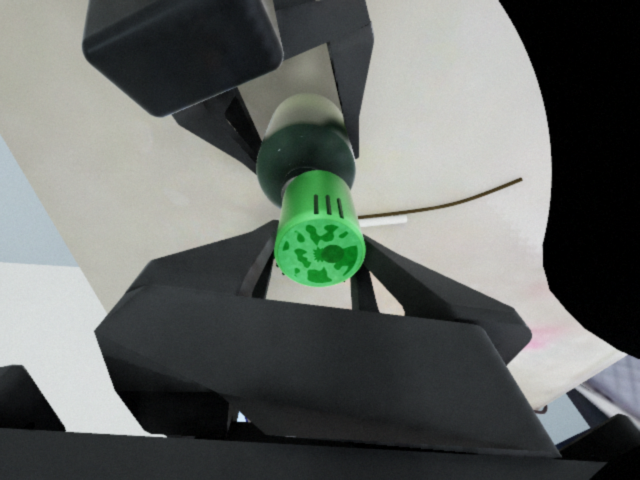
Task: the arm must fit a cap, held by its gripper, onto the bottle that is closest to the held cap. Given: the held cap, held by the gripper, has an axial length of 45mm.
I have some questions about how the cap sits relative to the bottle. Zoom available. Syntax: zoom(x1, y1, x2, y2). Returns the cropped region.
zoom(240, 170, 380, 310)
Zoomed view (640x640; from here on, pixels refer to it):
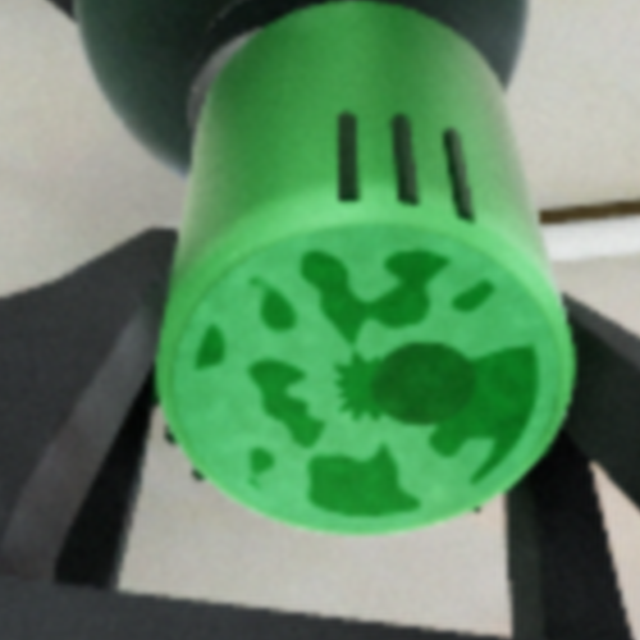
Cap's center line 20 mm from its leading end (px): [359, 240]
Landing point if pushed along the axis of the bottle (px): [355, 139]
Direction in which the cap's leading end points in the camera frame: [-0.03, -0.57, 0.82]
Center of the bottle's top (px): [297, 126]
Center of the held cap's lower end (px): [355, 151]

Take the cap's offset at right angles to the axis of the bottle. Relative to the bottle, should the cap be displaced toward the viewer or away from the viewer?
Toward the viewer

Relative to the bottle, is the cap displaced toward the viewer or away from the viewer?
Away from the viewer
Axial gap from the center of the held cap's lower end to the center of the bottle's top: 2.6 mm
